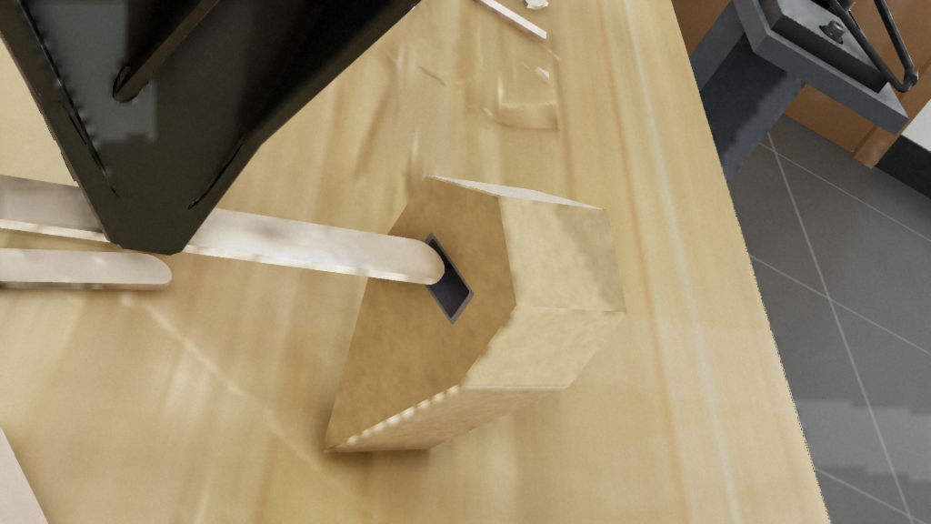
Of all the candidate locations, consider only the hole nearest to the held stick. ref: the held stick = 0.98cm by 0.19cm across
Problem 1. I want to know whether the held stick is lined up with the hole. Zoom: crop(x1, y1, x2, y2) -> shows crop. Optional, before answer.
crop(260, 110, 510, 360)
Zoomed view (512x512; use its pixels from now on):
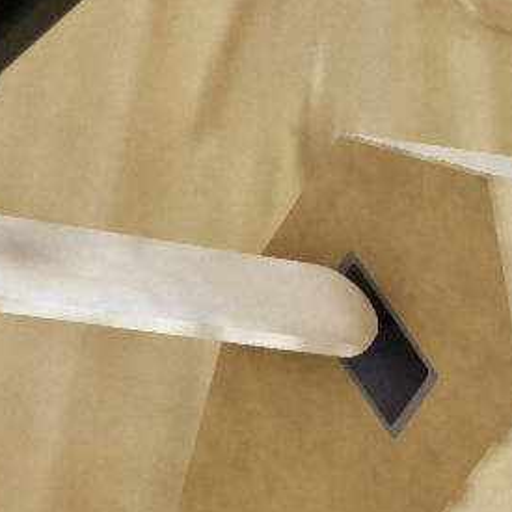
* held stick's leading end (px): (370, 316)
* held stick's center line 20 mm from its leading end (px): (189, 290)
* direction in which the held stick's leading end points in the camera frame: [0.77, 0.12, 0.62]
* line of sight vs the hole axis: 47°
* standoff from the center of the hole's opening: 3.0 mm

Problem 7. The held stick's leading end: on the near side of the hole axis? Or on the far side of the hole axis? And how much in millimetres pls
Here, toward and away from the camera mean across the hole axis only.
near side, 2.7 mm

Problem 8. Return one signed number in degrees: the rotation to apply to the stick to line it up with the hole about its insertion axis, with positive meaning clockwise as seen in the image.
-6

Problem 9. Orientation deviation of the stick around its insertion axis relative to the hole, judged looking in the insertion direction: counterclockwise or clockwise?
clockwise

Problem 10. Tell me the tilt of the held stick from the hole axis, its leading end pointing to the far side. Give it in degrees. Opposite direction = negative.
-5

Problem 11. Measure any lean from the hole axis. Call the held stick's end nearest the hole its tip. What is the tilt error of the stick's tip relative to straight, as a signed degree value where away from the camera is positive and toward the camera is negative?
-5°

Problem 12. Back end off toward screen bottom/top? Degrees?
Toward screen top, 3°

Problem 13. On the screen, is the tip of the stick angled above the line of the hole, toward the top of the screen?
No
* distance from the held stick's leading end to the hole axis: 3.7 mm
